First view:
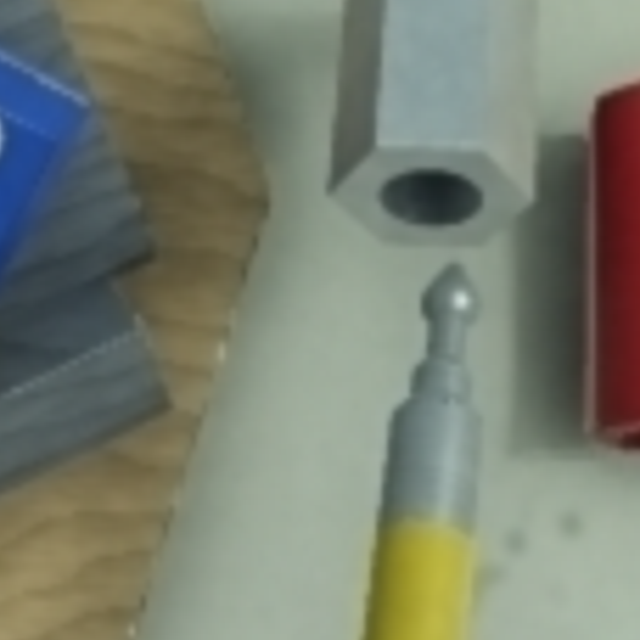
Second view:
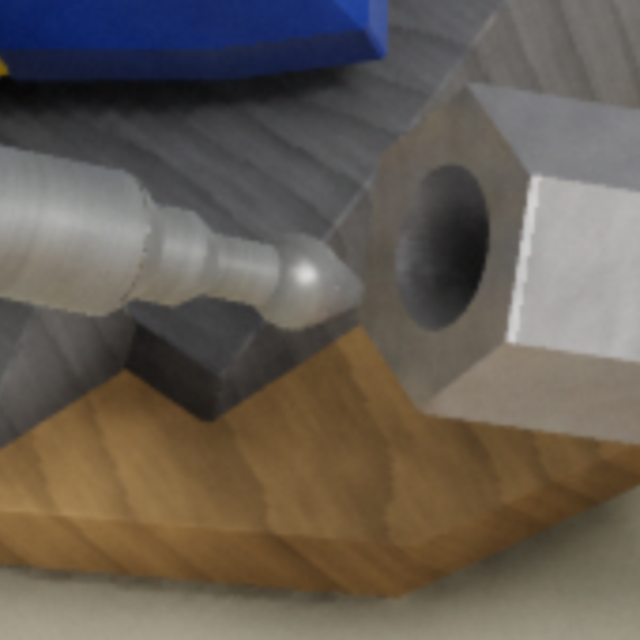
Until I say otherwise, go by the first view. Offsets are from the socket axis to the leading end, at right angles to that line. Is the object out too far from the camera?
Yes

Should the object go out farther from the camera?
No

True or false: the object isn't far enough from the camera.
False

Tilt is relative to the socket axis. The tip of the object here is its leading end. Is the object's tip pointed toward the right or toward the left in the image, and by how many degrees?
Toward the right, 3°

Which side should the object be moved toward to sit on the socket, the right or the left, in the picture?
left

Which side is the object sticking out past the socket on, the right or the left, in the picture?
right
